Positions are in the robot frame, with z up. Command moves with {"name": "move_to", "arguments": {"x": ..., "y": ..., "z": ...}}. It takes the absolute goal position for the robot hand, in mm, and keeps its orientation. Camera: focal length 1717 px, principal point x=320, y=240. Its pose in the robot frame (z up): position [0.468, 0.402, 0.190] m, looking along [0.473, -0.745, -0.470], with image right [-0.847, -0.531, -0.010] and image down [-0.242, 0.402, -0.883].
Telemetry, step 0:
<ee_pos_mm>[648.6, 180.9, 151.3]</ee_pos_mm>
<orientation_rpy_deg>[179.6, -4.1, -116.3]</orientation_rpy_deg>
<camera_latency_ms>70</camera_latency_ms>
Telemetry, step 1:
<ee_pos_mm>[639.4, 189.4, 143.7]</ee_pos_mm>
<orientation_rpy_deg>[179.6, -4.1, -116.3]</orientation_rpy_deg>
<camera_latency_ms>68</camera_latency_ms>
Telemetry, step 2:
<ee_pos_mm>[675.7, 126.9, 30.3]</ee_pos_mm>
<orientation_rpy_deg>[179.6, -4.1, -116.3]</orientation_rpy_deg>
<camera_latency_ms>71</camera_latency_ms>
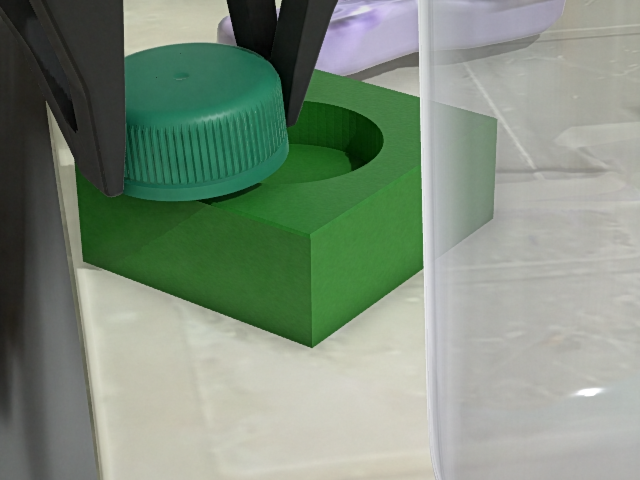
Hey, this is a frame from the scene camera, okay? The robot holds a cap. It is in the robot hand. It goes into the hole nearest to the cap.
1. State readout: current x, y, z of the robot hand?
[675.7, 126.9, 30.3]

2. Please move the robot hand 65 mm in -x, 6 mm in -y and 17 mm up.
{"name": "move_to", "arguments": {"x": 610.7, "y": 120.9, "z": 47.3}}

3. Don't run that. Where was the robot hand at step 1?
[639.4, 189.4, 143.7]

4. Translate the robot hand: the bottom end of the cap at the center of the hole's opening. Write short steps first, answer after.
Now at [675.7, 126.9, 30.3]
Move by [-10.1, -21.8, -2.6]
x: 675.7 - 10.1 = 665.6
y: 126.9 - 21.8 = 105.1
z: 30.3 - 2.6 = 27.7
=> {"name": "move_to", "arguments": {"x": 665.6, "y": 105.1, "z": 27.7}}
